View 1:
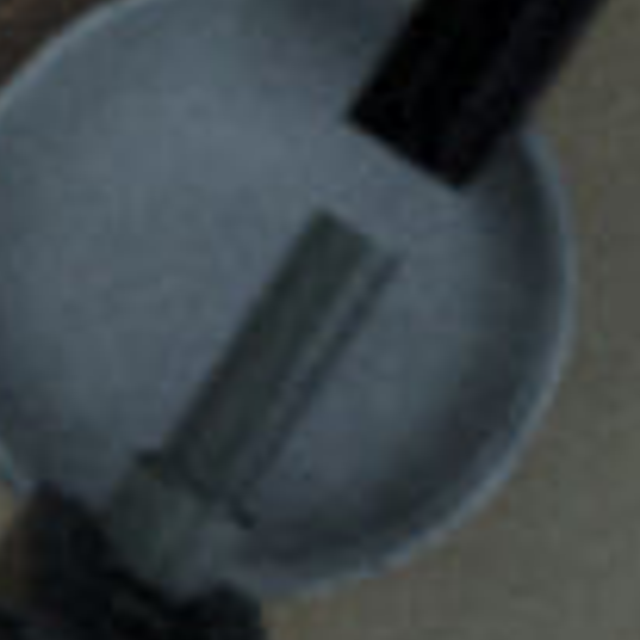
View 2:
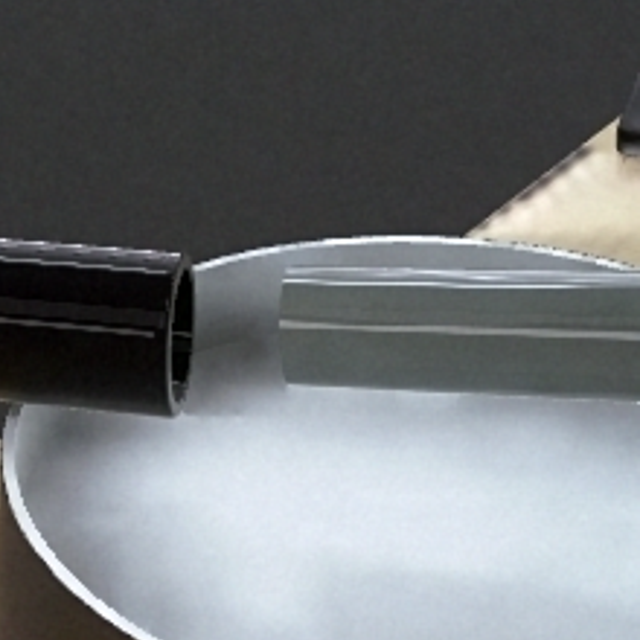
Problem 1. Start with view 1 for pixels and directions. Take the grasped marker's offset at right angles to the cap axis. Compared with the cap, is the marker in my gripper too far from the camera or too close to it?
It's too close to the camera.
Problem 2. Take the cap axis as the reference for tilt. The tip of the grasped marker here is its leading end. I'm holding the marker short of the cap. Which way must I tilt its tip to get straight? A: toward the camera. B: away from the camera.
A
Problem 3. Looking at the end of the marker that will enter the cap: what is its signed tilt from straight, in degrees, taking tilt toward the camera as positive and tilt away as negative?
-5°
